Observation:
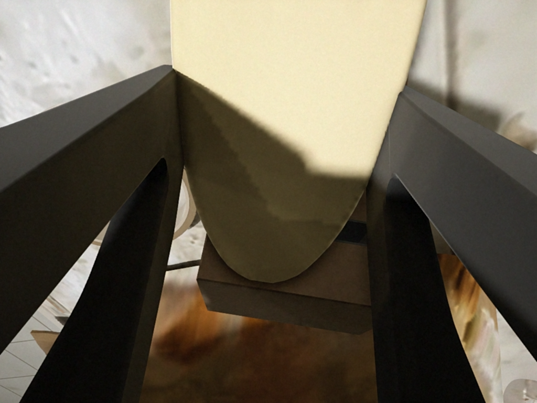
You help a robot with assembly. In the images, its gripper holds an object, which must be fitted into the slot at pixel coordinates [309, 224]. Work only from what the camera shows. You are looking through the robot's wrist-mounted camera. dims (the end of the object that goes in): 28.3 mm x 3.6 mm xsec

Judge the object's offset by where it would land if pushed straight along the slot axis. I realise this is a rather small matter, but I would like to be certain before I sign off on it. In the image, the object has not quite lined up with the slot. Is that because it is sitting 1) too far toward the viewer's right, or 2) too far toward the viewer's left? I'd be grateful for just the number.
2

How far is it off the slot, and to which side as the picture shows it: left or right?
6.4 mm to the left

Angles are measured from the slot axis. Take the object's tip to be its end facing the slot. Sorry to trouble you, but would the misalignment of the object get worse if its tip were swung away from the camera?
No

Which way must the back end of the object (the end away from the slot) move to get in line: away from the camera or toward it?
Toward it

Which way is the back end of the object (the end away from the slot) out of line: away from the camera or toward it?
Away from the camera

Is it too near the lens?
Yes

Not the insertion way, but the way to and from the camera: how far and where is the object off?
16.7 mm too close to the camera

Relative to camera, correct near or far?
Far
